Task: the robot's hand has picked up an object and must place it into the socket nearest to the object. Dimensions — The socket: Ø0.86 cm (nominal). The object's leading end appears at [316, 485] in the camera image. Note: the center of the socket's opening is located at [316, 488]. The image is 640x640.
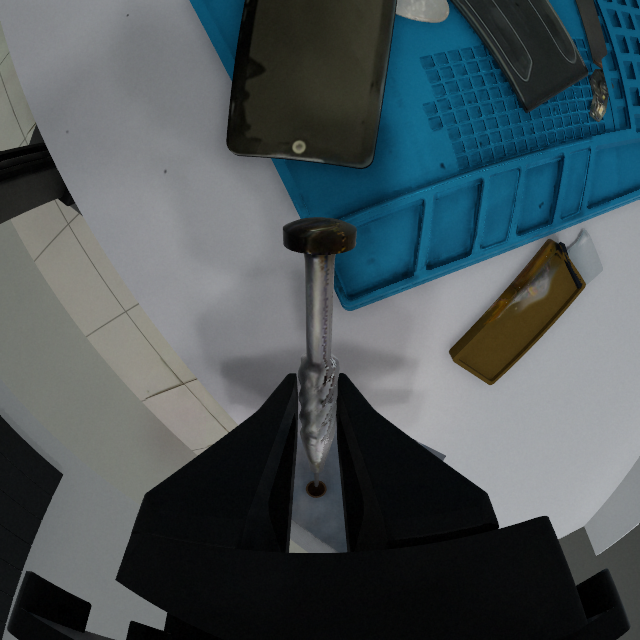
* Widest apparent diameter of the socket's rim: 17 px
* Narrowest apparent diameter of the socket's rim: 14 px
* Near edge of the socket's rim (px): [316, 496]
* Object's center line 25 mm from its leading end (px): [316, 459]
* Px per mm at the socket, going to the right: 2.0
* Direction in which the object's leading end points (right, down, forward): [-0.01, 0.85, 0.53]
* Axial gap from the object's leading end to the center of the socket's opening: 0.7 mm
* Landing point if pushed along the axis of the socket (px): [316, 485]
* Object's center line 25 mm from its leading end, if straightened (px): [316, 459]
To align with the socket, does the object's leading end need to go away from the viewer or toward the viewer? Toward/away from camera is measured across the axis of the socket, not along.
Toward
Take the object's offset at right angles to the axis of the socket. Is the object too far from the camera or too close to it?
Too far from the camera, by 1.8 mm.
